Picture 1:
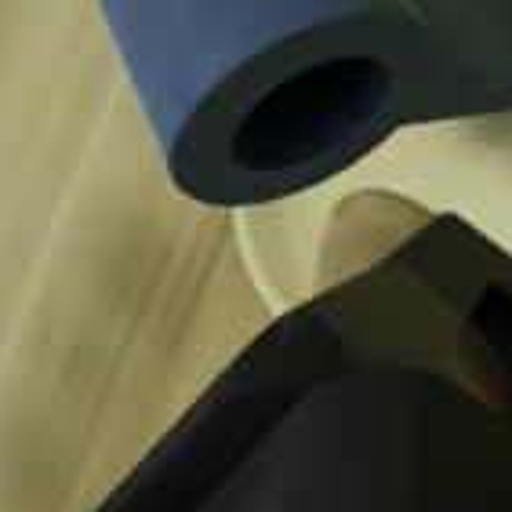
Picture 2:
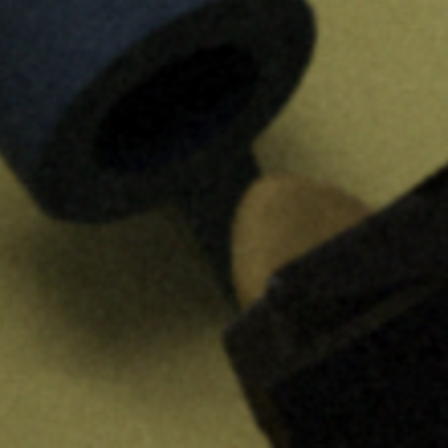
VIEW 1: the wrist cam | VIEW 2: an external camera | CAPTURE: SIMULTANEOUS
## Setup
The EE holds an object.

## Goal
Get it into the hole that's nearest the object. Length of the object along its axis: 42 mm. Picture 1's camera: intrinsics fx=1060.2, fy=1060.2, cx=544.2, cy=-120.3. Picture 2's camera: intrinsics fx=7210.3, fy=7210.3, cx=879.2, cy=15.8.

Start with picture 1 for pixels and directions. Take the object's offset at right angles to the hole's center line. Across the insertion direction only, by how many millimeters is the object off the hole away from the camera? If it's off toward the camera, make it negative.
-4.5 mm
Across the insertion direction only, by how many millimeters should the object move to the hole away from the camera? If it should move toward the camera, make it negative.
+4.5 mm
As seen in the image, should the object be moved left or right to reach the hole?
Right
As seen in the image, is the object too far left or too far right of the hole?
Too far left
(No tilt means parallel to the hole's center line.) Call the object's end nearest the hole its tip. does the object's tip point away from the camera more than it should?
no
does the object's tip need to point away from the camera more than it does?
yes
